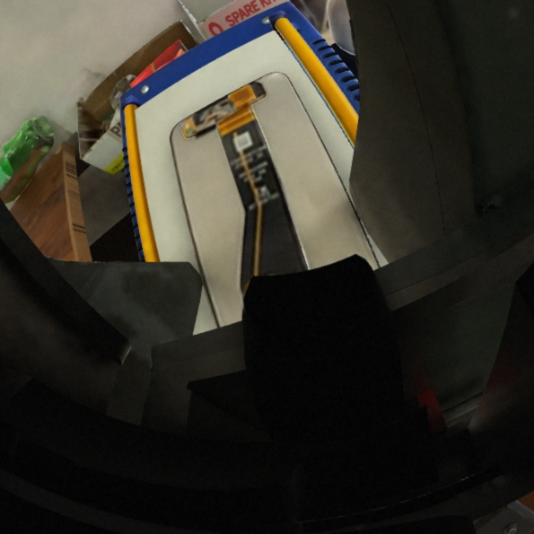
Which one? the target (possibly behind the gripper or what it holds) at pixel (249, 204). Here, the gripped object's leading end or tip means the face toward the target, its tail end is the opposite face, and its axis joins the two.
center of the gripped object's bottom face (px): (269, 233)
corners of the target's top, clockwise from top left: (132, 107), (278, 25), (460, 368), (218, 444)
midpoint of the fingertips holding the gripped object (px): (260, 225)
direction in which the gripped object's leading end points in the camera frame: [0.29, 0.26, 0.92]
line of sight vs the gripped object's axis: 20.5°
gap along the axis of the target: 0.55 cm
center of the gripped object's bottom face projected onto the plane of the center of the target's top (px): (273, 236)
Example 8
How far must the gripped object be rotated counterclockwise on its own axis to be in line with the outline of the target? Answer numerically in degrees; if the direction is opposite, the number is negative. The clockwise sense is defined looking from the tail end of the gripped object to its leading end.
1.4
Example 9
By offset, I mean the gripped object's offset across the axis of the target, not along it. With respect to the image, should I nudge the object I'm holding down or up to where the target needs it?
up
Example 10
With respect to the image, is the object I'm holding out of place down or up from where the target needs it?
down
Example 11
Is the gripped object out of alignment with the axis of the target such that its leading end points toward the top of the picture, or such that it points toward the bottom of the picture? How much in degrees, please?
0.2° up
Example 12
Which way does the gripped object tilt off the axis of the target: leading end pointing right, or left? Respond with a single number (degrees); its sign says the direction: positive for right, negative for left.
0.8
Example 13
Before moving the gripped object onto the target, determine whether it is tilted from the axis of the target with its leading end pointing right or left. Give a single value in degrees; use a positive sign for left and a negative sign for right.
-0.8
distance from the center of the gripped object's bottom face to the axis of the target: 1.93 cm
